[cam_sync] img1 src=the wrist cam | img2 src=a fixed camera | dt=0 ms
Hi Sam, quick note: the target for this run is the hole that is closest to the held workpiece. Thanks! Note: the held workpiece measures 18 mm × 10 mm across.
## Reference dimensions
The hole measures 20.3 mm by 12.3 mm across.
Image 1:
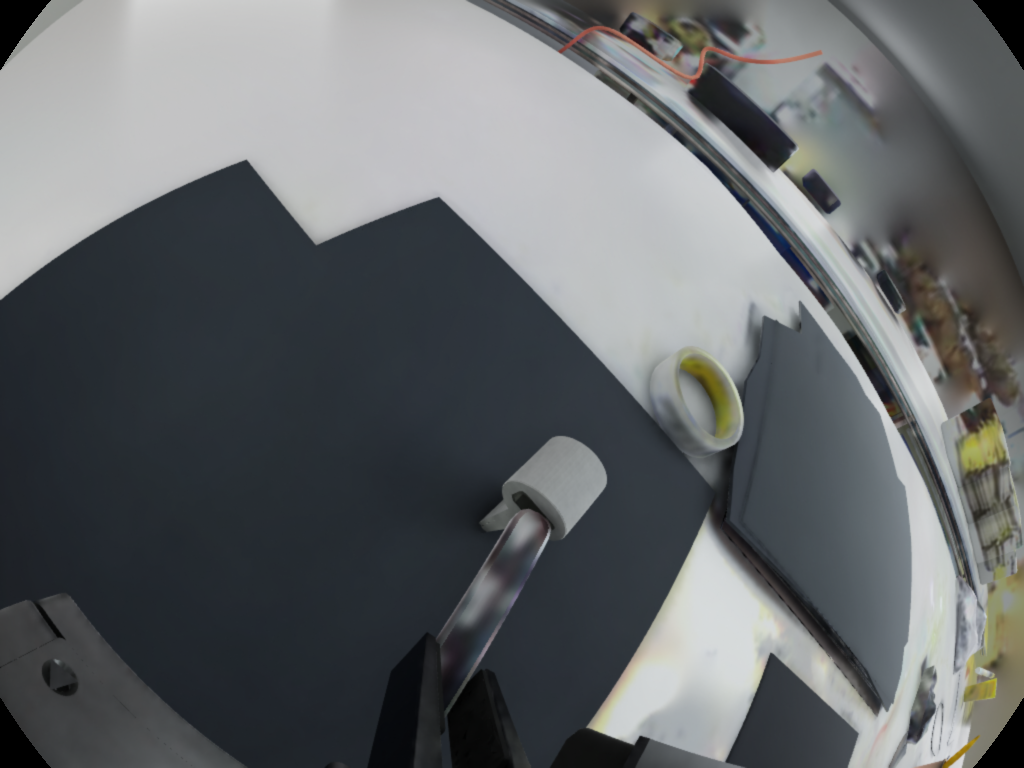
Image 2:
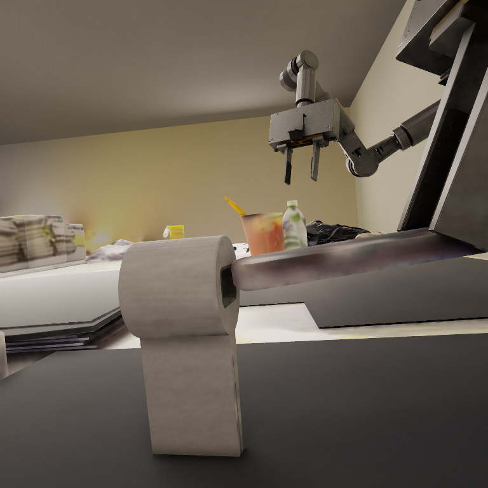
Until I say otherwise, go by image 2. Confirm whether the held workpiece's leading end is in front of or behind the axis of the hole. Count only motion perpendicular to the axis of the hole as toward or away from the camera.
Behind

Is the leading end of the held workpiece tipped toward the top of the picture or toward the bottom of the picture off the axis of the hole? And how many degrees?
6° down

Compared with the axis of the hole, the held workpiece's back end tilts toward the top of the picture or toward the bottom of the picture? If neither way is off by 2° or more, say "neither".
Up

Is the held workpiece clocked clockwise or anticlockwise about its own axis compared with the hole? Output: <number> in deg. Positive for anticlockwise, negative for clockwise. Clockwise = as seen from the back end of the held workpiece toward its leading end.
9

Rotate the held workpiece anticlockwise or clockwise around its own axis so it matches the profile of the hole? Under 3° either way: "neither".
Clockwise

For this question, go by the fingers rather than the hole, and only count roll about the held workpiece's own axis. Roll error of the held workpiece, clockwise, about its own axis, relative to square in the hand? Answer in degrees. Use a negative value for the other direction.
-8

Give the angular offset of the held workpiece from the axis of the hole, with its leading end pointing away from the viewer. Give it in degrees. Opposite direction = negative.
-11

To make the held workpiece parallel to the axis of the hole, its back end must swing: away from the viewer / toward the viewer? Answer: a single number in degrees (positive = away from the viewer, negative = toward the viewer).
-11

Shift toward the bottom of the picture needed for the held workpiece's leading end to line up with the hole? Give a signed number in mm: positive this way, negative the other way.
3

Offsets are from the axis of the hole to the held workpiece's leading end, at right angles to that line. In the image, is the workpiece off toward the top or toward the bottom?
Top

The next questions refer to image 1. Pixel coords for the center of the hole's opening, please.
(532, 512)

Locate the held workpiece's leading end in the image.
(537, 515)

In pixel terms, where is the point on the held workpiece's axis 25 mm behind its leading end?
(511, 561)

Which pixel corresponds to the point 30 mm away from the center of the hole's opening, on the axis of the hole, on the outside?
(488, 557)

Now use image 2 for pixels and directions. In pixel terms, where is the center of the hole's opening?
(229, 284)

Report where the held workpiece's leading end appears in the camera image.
(232, 275)

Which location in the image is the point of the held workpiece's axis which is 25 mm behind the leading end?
(297, 264)

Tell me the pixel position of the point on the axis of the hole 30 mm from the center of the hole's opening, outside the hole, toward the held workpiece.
(310, 279)

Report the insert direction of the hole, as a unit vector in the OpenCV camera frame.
[-0.98, 0.07, 0.19]

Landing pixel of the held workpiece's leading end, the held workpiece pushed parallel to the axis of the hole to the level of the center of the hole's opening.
(229, 275)

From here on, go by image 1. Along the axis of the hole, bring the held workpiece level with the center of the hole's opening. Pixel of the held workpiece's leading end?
(538, 514)

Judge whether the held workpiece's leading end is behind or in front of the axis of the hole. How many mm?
3 mm in front
